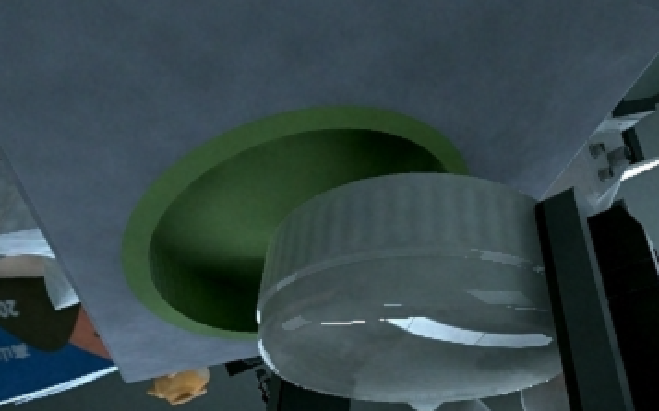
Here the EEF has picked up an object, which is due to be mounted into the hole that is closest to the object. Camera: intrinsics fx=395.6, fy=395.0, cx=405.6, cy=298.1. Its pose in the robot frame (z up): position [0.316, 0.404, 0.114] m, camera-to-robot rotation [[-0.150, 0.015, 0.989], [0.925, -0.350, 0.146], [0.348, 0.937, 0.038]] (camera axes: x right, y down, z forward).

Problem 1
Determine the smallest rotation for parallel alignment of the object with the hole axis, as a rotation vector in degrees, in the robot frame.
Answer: [-19, 0, -10]
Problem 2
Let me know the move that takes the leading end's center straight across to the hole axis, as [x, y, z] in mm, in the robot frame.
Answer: [0.3, -19.9, 0.2]
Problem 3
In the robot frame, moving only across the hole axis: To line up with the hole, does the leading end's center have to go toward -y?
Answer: Yes
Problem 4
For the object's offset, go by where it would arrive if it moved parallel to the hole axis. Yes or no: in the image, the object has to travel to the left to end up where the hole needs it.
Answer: Yes
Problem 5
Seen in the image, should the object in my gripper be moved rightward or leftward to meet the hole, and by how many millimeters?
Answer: Leftward, 19.8 mm
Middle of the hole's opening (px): (322, 257)
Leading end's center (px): (417, 275)
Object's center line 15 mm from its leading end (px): (419, 333)
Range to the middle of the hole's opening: 10.3 cm
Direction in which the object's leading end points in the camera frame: [-0.01, -0.89, 0.45]
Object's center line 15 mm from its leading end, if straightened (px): (443, 328)
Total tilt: 21.8°
